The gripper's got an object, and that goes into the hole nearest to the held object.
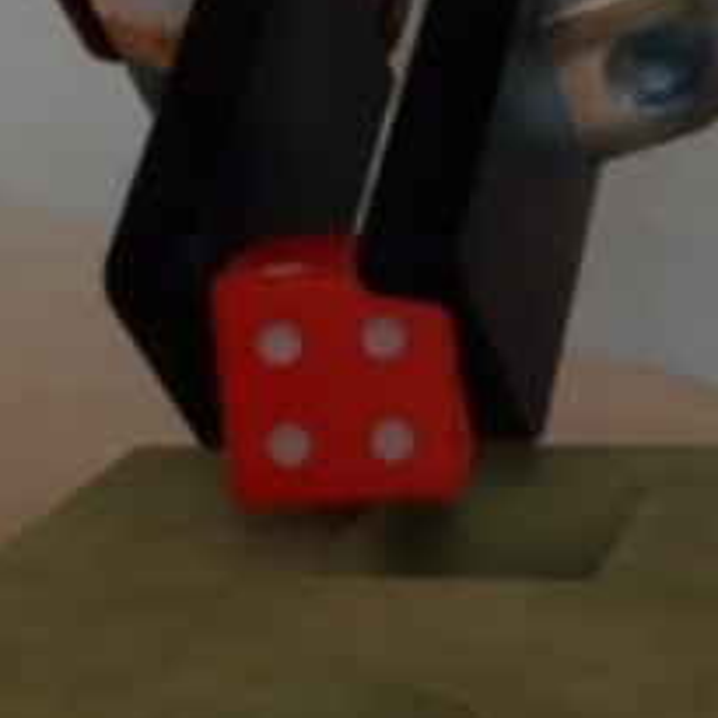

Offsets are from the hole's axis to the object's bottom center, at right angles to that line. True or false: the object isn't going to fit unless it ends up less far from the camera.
True
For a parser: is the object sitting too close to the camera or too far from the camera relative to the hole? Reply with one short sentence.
It is too far from the camera.
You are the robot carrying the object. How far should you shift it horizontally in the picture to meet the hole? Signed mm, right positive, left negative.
+8.0 mm
